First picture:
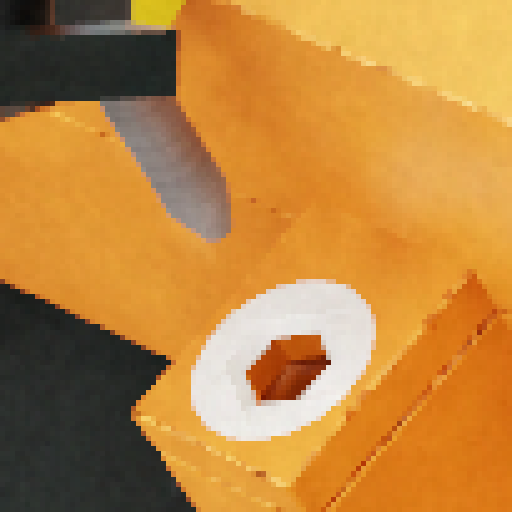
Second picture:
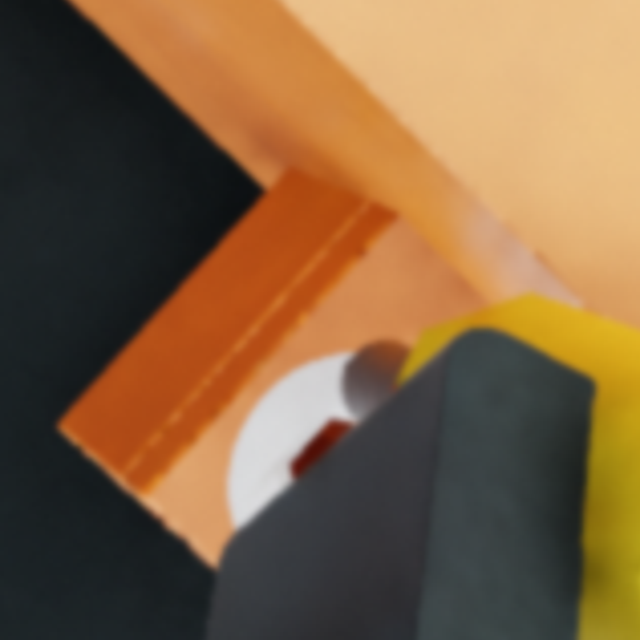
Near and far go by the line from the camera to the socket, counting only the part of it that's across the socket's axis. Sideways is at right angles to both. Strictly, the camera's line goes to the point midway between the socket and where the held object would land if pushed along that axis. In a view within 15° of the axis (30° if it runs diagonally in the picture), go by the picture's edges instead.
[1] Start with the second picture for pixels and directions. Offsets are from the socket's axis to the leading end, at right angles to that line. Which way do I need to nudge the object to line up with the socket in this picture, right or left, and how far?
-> Right, 2 mm
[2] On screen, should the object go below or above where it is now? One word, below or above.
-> below
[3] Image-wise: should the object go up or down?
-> Down
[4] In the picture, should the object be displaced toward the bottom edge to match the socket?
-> Yes
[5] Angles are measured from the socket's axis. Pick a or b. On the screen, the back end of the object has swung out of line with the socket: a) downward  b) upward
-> b
